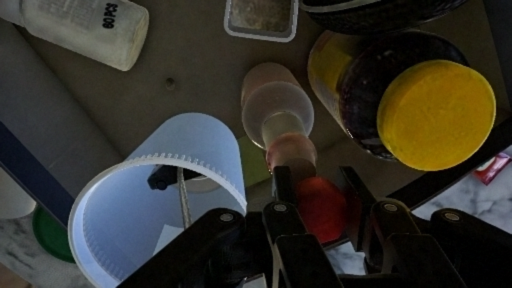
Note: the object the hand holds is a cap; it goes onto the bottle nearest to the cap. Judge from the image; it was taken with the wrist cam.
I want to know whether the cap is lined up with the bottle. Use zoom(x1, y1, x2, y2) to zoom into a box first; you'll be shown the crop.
zoom(240, 110, 370, 240)
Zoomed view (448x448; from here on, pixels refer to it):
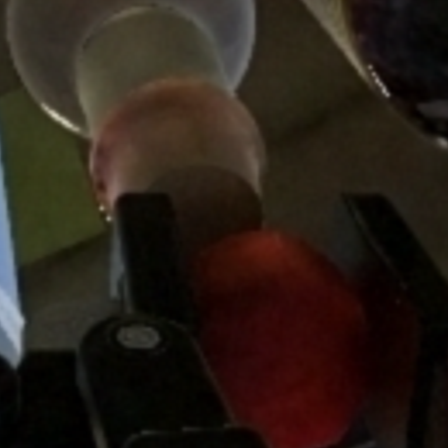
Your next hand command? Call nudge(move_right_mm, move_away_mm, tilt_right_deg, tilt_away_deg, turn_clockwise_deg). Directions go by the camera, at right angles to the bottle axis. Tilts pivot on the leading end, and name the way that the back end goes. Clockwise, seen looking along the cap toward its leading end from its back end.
nudge(-3.0, -9.9, -1, 5, 0)
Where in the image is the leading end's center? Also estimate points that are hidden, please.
(255, 317)
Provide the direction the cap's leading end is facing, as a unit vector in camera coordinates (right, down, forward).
[-0.03, -0.29, 0.96]
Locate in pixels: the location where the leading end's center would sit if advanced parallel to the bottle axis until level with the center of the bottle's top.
(240, 278)
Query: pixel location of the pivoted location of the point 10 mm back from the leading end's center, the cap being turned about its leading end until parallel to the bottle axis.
(270, 360)
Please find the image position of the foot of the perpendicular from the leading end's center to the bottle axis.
(210, 262)
